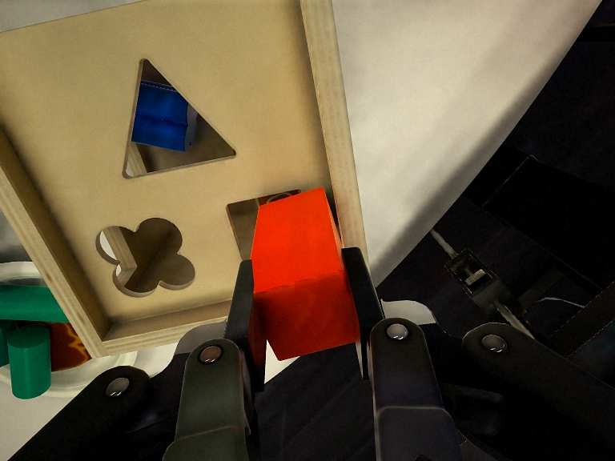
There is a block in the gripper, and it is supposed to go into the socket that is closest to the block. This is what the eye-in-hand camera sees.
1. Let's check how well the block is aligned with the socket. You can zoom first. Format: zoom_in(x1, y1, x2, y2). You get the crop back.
zoom_in(200, 90, 450, 340)
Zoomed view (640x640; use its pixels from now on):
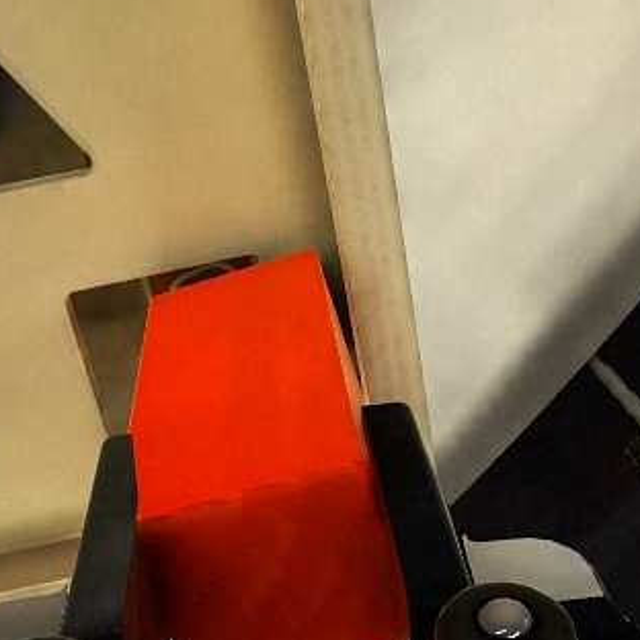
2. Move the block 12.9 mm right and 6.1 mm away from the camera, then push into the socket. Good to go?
No. That move goes the wrong way. Swing the block's tail end 4.0° towards the camera, pivoting on its leading end. Turn it 6.9° clockwise, as seen from its tail end. Move the block 12.9 mm left and 6.1 mm away from the camera. Then guide it straight in.
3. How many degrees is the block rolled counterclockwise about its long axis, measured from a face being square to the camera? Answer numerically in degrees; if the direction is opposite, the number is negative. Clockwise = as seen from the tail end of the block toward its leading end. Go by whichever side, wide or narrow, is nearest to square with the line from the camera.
14.2
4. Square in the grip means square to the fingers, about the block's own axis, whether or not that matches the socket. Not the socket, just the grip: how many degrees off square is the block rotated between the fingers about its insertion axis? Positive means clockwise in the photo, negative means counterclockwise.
-11.1°
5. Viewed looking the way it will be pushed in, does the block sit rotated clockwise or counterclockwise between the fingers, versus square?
counterclockwise
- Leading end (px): (257, 343)
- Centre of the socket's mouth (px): (185, 362)
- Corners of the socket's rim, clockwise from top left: (62, 294), (260, 252), (297, 426), (116, 463)
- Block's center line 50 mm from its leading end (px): (273, 531)
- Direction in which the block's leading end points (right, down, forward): [-0.05, -0.49, 0.87]
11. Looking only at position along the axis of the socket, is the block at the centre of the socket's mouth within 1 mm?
No
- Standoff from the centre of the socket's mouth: 6.1 mm
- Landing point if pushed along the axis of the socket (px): (256, 329)
